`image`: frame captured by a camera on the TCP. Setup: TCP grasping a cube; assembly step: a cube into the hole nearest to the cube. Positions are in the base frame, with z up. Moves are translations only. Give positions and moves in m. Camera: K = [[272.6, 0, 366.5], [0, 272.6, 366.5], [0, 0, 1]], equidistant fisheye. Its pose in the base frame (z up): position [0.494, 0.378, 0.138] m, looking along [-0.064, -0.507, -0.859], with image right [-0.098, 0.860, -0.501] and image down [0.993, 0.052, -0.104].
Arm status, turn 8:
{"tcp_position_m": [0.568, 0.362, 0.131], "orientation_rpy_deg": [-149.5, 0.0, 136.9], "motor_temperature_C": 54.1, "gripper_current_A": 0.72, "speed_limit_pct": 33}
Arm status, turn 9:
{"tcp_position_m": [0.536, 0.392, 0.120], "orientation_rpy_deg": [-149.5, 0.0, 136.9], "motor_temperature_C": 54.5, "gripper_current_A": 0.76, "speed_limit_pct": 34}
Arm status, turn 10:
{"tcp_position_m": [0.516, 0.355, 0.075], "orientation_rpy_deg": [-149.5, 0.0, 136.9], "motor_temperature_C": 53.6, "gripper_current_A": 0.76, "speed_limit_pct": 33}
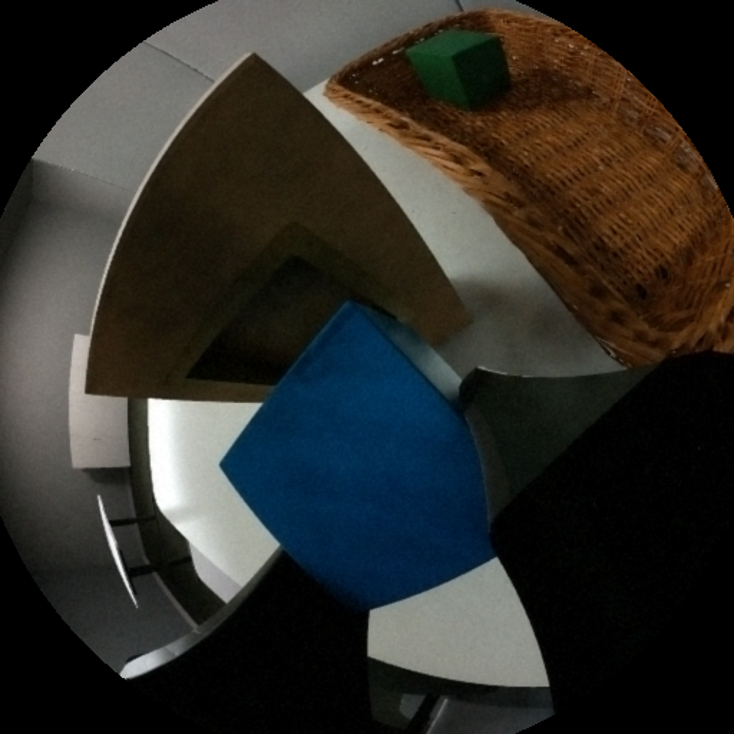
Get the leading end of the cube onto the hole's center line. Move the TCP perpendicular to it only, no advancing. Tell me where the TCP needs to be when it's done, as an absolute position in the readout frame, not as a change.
[0.520, 0.348, 0.071]

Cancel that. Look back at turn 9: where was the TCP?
[0.536, 0.392, 0.120]

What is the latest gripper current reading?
0.76 A

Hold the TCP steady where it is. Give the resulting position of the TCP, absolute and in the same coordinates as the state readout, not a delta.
[0.516, 0.355, 0.075]
